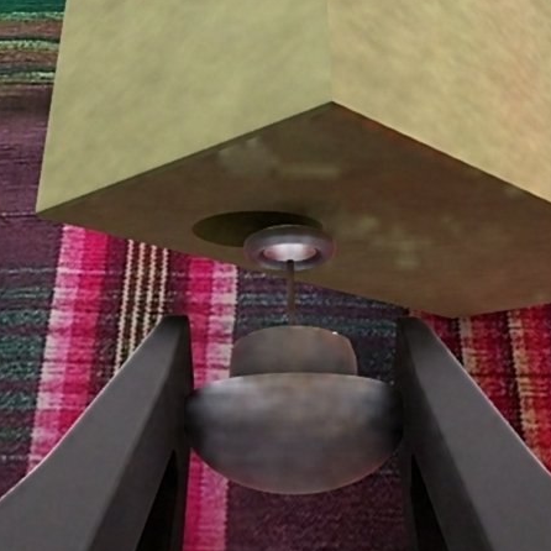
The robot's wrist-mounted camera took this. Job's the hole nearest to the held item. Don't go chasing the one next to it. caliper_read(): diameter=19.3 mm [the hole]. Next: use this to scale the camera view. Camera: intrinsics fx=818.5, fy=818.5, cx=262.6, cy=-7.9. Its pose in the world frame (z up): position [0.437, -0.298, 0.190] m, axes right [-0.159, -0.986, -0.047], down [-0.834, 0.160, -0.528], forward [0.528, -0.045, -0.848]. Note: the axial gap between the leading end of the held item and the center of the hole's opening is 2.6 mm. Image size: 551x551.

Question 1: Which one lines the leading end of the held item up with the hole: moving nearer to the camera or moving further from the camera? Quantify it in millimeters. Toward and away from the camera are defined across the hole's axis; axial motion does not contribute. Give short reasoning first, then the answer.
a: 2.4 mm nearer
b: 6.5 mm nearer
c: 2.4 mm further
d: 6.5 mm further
Leading end at (289, 235), hole at (258, 230)
Gap along the axis ≈ 2.6 mm
Pushed straight in, it lands at (289, 217)
Its miss has a component of 13.1 px nearer to the camera
Scale that way ≈ 2.02 px/mm
Offset = 13.1 / 2.02 = 6.5 mm
Final answer: d
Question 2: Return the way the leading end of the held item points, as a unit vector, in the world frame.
[0.99, -0.15, -0.08]
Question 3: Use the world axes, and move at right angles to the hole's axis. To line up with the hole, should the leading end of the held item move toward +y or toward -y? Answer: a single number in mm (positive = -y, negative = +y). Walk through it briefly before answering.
Move to the right ≈ -4.4 mm, along [-0.16, -0.99, -0.03]
Move further from the camera ≈ 6.5 mm, along [0.01, 0.03, -1.00]
y: -4.4 × -0.99 + 6.5 × 0.03 = 4.6 mm
Final answer: -4.6
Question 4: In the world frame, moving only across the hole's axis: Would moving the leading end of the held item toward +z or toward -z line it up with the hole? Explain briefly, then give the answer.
Move to the right ≈ -4.4 mm, along [-0.16, -0.99, -0.03]
Move further from the camera ≈ 6.5 mm, along [0.01, 0.03, -1.00]
z: -4.4 × -0.03 + 6.5 × -1.0 = -6.4 mm
Final answer: -z
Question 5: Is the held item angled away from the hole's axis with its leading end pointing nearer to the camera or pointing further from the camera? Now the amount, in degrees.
5 degrees further
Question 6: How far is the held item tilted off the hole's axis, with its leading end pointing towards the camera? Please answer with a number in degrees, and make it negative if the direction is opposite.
-5
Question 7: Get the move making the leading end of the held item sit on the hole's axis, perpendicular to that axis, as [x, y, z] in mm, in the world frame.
[0.7, 4.6, -6.3]
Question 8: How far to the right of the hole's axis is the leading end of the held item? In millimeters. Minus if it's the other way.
4.4
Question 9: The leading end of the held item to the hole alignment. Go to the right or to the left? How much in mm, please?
4.4 mm left
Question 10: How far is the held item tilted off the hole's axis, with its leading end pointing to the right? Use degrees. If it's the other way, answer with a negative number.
0
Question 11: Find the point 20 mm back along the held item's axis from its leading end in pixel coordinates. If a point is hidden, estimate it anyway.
(293, 395)
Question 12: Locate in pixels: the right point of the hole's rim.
(324, 230)
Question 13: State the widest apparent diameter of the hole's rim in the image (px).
132
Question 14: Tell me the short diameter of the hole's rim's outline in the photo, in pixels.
37
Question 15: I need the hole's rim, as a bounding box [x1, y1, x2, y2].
[191, 210, 324, 248]
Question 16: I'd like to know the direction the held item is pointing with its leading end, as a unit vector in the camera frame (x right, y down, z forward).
[-0.01, -0.80, 0.60]
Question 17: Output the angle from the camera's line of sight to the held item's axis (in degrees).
70
